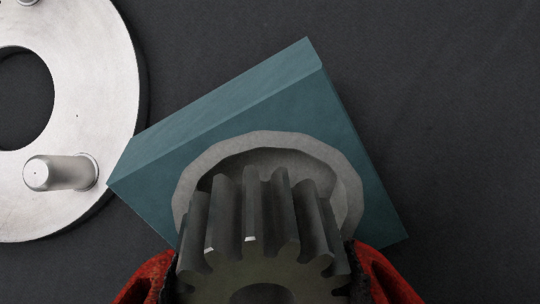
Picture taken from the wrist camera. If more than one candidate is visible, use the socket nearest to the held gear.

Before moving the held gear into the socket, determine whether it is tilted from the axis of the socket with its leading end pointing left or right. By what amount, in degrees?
0°
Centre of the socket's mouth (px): (269, 214)
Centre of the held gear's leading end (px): (258, 225)
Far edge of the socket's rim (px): (272, 266)
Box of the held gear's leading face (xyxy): [183, 164, 332, 274]
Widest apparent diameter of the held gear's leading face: 149 px
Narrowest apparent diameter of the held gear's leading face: 110 px
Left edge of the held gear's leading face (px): (183, 230)
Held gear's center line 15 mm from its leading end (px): (260, 268)
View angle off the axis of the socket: 43°
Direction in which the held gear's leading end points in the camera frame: [-0.06, -0.54, 0.84]
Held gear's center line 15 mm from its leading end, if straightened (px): (260, 268)
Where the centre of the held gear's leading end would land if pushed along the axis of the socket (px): (258, 215)
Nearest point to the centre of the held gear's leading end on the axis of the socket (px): (270, 223)
